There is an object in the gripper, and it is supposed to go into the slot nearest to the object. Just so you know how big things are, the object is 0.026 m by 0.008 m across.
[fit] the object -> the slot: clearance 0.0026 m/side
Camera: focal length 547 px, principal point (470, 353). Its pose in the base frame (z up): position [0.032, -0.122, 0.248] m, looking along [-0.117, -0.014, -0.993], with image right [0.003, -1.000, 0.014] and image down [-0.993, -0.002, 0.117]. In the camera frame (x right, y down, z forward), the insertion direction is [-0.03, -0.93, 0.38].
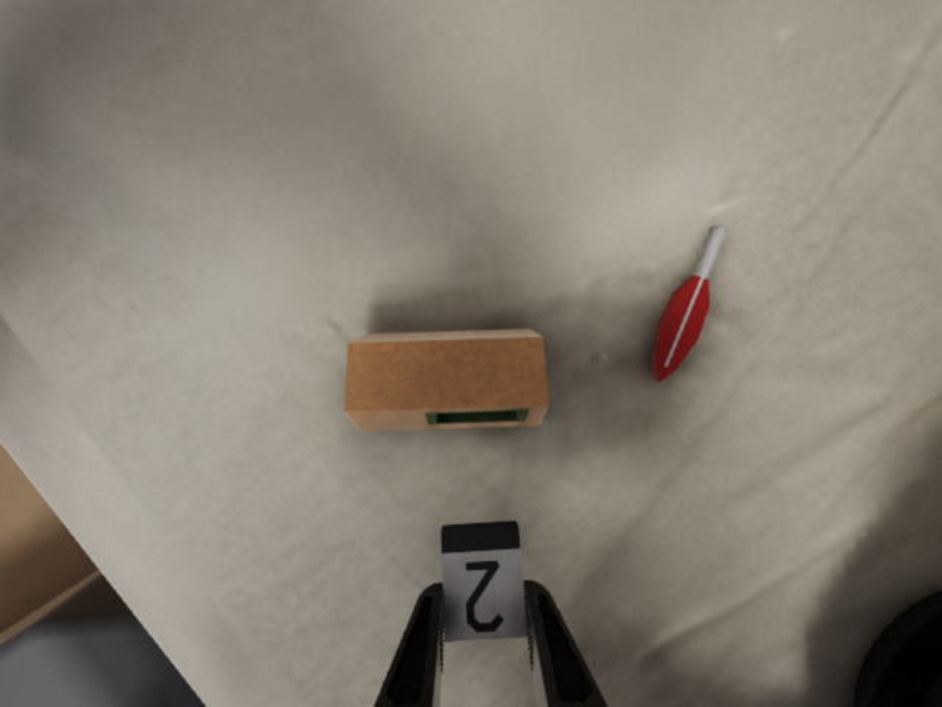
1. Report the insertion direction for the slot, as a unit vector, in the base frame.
[0.88, 0.03, -0.48]

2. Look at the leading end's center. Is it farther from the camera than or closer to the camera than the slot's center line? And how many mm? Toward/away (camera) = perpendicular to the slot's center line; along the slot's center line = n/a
closer, 6.8 mm

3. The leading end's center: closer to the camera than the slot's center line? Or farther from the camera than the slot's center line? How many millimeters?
closer, 6.8 mm

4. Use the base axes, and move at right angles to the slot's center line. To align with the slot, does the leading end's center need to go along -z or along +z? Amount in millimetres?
Hard to tell from this view: probably between 9.0 mm -z and 2.0 mm +z. I'd look again from closer, or from another side.

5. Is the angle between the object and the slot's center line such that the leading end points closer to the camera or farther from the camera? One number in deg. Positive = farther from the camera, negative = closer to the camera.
0.3

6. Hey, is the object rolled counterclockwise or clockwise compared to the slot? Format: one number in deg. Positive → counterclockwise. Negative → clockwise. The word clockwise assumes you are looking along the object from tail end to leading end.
1.4

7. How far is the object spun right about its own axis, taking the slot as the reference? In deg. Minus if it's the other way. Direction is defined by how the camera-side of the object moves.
-1.4

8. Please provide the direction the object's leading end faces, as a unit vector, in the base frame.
[0.87, 0.05, -0.49]

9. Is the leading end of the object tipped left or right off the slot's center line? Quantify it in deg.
left, 1.4 deg

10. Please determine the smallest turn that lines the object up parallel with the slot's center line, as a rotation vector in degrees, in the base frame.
[-1, 0, -1]

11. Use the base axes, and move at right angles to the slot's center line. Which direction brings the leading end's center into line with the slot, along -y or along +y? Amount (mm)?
-y, 0.8 mm
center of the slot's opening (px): (476, 417)
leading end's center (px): (479, 523)
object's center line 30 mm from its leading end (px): (485, 621)
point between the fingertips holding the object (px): (484, 595)
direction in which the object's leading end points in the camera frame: [-0.06, -0.92, 0.38]
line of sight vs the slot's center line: 74.5 deg
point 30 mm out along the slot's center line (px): (480, 498)
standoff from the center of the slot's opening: 39.2 mm
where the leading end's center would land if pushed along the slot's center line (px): (475, 412)
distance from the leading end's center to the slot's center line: 6.8 mm
